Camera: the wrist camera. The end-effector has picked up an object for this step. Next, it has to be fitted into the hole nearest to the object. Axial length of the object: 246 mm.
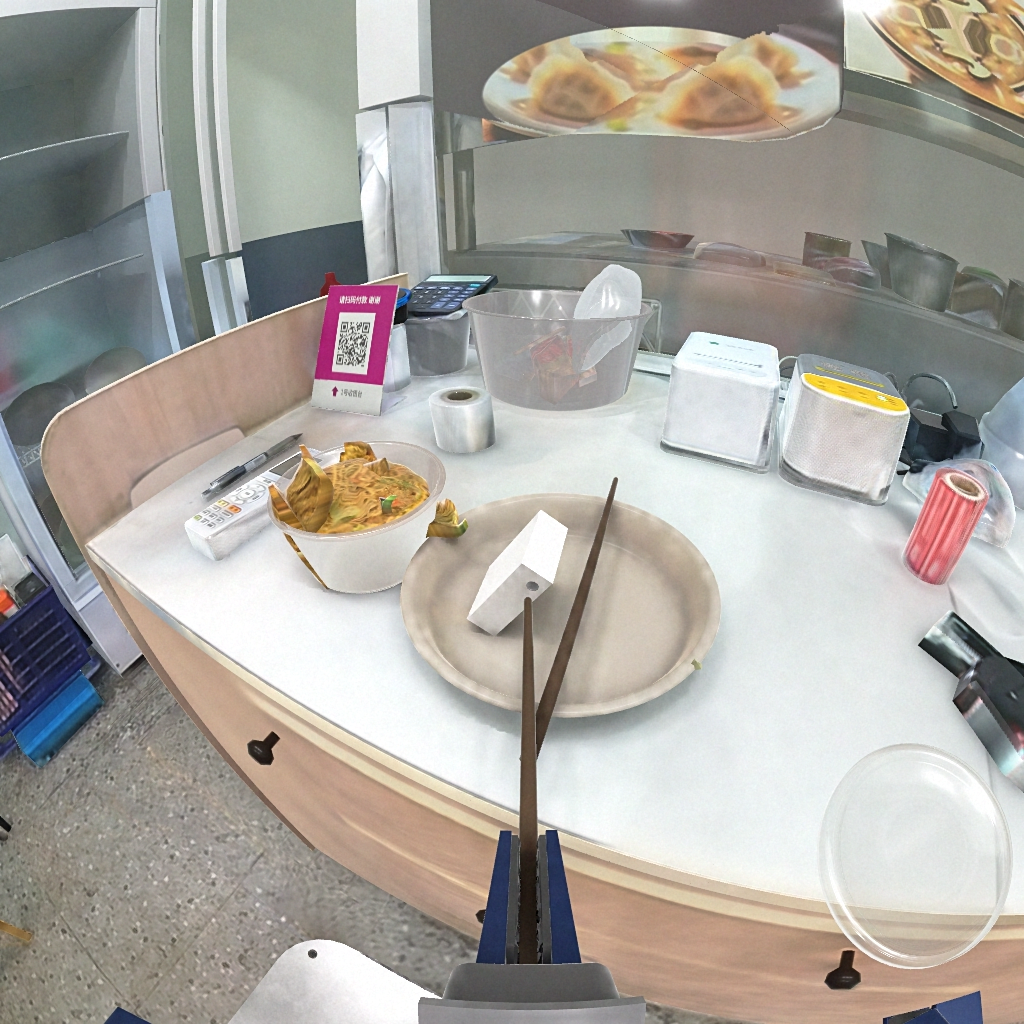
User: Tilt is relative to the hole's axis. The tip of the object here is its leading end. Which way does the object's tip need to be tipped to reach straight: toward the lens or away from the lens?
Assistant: Toward the lens, by 3°.
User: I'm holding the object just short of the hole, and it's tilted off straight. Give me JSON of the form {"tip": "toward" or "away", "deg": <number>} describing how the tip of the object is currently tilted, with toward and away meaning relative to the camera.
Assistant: {"tip": "away", "deg": 3}
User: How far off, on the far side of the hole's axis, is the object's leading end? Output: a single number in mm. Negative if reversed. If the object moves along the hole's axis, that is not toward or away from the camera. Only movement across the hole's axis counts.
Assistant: -3
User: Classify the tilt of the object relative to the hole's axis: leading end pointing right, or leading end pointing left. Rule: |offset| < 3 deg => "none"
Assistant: Left
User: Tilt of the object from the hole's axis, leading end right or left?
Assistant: Left
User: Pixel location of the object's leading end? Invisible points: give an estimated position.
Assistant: x=527, y=598
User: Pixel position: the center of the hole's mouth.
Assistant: x=532, y=586
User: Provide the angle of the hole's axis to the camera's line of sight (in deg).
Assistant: 44 deg
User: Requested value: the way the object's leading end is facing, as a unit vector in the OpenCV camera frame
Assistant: [0.02, -0.56, 0.83]
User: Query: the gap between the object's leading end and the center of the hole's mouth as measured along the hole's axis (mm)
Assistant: 13 mm
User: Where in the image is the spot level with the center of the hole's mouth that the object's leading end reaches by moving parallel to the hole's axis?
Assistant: x=533, y=582
